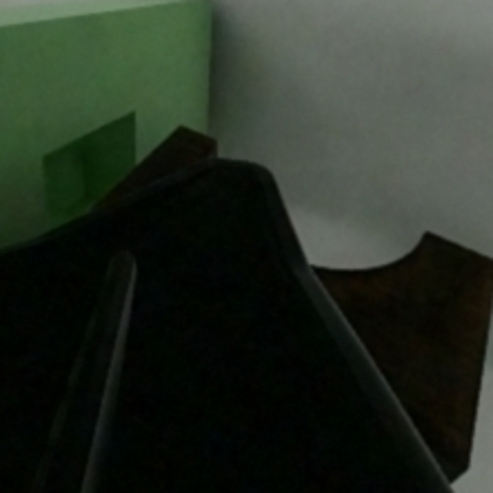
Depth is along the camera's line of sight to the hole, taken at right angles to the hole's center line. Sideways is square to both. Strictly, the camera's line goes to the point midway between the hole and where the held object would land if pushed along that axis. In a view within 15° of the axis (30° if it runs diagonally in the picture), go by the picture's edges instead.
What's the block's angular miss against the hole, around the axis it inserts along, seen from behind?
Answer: 18 degrees counterclockwise
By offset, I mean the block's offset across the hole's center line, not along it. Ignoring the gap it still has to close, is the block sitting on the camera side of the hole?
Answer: No
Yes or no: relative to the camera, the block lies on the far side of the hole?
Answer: Yes
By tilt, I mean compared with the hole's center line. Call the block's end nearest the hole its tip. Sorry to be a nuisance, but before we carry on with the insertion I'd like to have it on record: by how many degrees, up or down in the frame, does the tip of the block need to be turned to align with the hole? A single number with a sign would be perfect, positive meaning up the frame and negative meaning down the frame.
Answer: -9°
